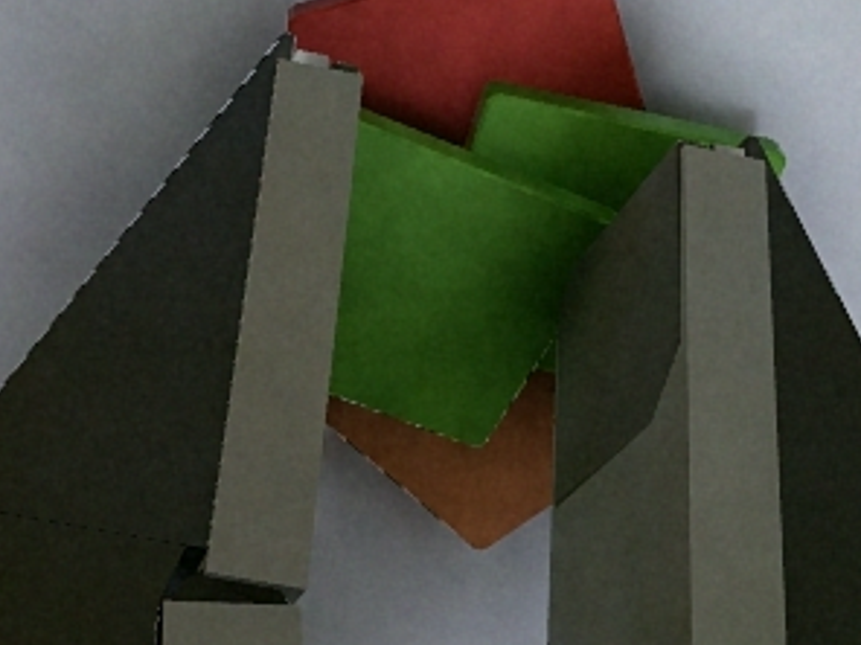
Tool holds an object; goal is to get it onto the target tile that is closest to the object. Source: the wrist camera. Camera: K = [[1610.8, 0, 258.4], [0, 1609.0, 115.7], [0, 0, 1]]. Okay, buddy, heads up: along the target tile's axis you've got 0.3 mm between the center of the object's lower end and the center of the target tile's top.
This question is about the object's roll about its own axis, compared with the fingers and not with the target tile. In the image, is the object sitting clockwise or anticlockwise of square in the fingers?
clockwise
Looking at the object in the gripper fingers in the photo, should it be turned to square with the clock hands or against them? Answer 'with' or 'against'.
against
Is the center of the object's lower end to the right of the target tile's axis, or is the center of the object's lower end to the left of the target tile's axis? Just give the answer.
left
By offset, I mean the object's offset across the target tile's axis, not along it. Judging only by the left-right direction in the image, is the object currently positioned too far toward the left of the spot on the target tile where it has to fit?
Yes
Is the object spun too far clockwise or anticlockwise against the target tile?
clockwise
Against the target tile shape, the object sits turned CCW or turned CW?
CW
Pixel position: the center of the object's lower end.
x=414, y=273
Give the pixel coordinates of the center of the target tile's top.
x=591, y=254
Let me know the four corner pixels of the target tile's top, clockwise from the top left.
x=489, y=91, x=793, y=156, x=683, y=400, x=403, y=345
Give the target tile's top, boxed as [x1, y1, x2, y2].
[403, 91, 793, 400]
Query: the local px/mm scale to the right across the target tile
11.9
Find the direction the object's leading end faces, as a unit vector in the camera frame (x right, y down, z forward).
[0.02, -0.48, 0.88]
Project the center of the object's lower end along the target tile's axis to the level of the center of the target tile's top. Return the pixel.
x=414, y=271
